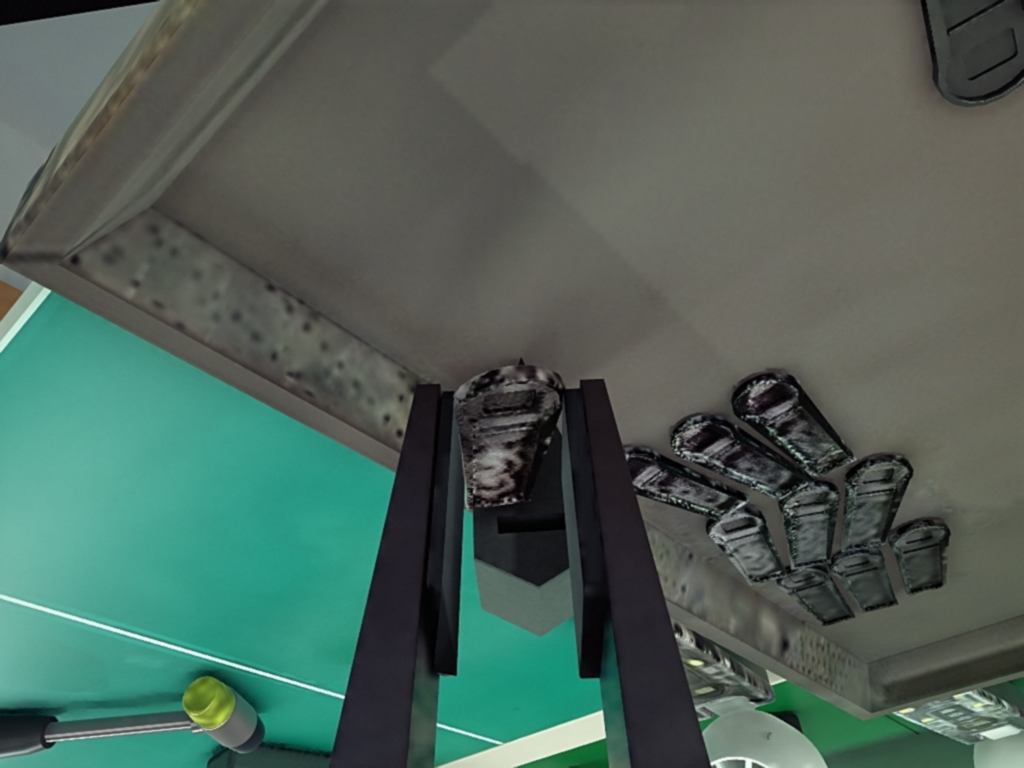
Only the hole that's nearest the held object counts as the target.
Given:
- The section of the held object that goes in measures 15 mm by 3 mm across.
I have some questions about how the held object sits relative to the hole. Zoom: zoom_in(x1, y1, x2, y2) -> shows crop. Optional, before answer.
zoom_in(290, 290, 630, 630)
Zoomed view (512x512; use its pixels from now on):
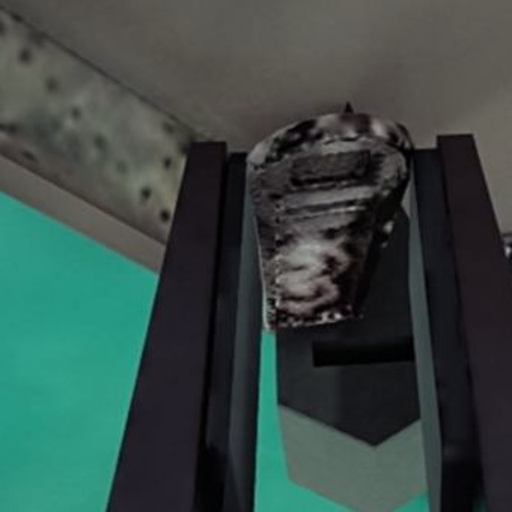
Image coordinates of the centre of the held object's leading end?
(312, 316)
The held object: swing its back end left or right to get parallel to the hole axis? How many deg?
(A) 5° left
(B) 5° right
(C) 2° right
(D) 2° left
A
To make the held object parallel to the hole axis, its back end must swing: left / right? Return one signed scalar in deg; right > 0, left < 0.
-5
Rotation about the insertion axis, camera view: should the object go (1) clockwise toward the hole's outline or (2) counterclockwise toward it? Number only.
1
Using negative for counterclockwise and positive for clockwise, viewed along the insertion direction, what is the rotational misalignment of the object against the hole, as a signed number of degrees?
-8°
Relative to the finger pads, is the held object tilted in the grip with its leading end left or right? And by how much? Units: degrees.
left, 5°
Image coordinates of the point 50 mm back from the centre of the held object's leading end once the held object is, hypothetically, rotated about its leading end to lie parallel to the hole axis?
(289, 77)
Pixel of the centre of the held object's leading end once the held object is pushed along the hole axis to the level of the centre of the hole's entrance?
(313, 323)
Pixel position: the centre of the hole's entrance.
(367, 350)
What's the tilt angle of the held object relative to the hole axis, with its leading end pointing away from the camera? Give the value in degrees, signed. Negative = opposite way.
12
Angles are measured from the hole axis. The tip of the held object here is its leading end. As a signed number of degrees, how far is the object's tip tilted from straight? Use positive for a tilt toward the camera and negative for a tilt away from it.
-12°
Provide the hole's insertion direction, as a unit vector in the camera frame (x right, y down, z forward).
[0.04, 0.67, 0.74]
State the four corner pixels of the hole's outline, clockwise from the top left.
(311, 341), (421, 334), (424, 360), (312, 367)
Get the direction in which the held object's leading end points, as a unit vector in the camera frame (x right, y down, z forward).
[-0.06, 0.50, 0.87]
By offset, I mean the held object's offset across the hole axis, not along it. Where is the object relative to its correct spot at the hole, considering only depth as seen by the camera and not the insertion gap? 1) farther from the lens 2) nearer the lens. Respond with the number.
1
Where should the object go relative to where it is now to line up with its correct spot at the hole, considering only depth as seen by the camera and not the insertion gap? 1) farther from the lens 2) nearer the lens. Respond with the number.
2
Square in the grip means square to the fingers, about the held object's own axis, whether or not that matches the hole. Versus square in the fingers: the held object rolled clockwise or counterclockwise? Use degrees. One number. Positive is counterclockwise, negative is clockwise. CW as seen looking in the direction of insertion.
9
